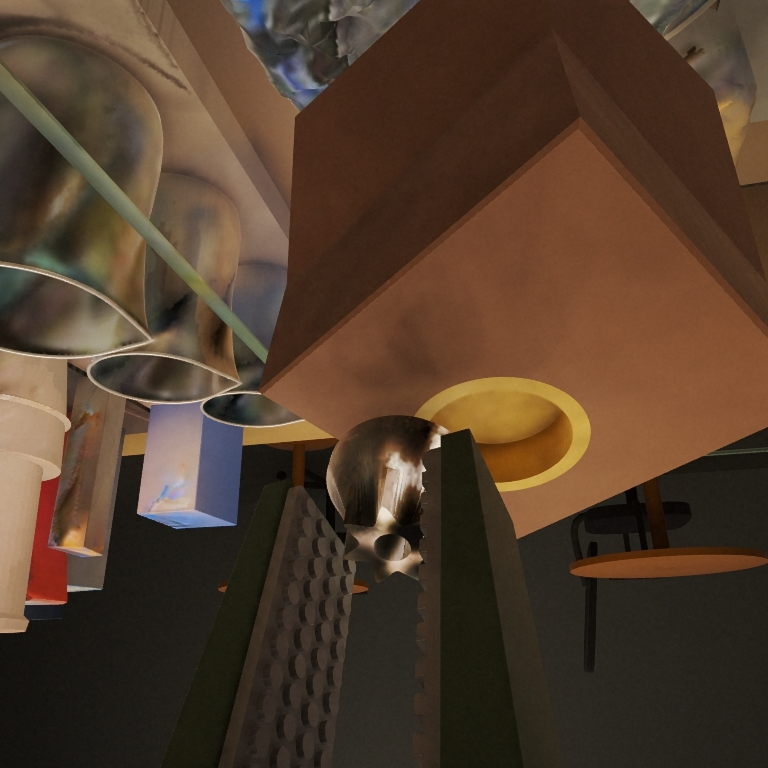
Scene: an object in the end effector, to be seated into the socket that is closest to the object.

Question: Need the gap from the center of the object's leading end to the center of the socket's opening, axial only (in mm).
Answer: 13.0 mm

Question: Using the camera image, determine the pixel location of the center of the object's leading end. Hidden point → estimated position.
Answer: (402, 476)

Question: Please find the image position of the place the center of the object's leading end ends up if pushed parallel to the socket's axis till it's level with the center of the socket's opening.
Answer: (404, 422)

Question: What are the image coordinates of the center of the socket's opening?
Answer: (497, 439)

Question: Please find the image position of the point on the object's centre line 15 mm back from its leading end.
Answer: (393, 534)

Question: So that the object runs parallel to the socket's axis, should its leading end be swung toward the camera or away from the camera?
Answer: toward

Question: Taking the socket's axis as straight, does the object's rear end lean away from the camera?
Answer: no

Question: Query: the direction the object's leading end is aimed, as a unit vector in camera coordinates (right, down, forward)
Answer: [0.11, -0.52, 0.85]

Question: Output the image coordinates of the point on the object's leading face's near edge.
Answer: (398, 415)

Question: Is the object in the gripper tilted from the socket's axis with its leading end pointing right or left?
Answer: right

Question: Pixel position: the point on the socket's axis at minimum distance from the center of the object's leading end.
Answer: (501, 494)

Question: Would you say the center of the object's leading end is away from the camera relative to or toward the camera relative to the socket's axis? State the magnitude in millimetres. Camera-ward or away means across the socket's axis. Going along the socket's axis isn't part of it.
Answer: toward, 5.5 mm

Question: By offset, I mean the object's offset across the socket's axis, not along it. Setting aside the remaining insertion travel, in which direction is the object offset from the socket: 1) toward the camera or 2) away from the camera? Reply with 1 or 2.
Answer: 1

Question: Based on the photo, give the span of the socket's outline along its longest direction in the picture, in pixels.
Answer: 149 px

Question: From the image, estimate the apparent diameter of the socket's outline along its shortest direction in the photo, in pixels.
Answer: 92 px
